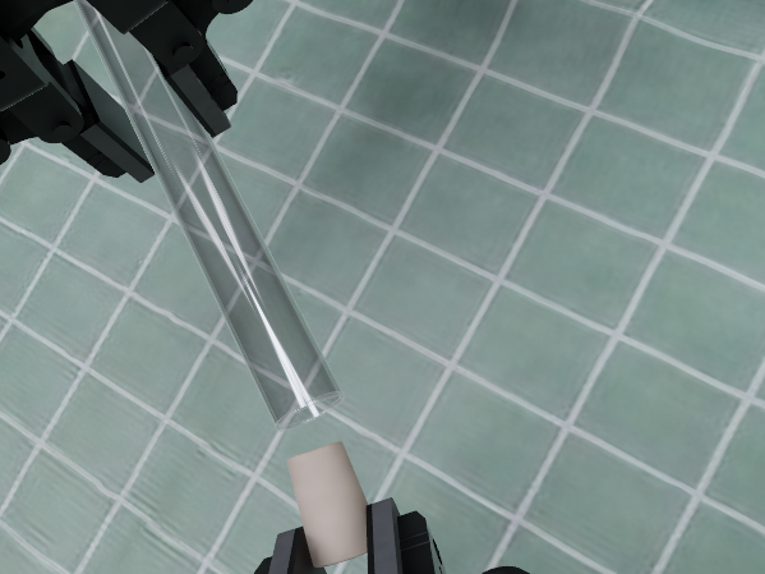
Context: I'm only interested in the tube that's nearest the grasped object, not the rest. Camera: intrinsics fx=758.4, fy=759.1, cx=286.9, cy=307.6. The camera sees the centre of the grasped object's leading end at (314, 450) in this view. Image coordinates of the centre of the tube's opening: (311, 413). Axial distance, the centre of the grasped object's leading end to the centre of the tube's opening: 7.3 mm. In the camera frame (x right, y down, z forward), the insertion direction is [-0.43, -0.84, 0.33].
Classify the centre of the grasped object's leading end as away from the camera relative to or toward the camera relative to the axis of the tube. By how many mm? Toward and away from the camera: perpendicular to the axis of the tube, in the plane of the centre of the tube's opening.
away, 7.9 mm
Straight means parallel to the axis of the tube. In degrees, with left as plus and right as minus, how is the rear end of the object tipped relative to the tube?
+8°
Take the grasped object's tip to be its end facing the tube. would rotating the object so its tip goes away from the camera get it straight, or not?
yes
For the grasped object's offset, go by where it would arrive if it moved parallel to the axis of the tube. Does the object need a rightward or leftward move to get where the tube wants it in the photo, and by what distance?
Rightward, 3.5 mm
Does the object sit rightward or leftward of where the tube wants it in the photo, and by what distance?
Leftward, 3.5 mm
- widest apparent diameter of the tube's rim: 67 px
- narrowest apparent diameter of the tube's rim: 13 px
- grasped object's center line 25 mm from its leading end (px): (345, 544)
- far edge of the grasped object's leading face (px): (315, 450)
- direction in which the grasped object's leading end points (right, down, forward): [-0.31, -0.93, 0.21]
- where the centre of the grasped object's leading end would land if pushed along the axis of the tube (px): (302, 425)
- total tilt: 11°
